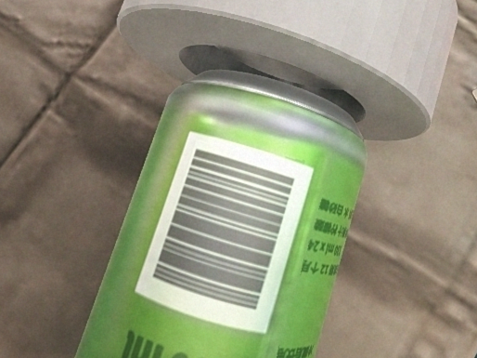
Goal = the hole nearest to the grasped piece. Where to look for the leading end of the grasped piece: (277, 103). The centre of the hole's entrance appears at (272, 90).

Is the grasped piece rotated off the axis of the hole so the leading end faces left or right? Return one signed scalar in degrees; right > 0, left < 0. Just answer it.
-1

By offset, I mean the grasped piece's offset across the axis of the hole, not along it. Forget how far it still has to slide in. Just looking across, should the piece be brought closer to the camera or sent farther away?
farther away

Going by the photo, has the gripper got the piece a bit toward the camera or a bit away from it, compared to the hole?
A bit toward the camera, 8.2 mm.
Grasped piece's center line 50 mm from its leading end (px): (221, 279)
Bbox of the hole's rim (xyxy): [178, 44, 365, 123]
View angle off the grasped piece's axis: 77°
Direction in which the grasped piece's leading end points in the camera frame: [0.29, -0.94, 0.16]
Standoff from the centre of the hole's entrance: 5.2 mm
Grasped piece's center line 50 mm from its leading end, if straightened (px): (219, 278)
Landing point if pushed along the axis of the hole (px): (282, 86)
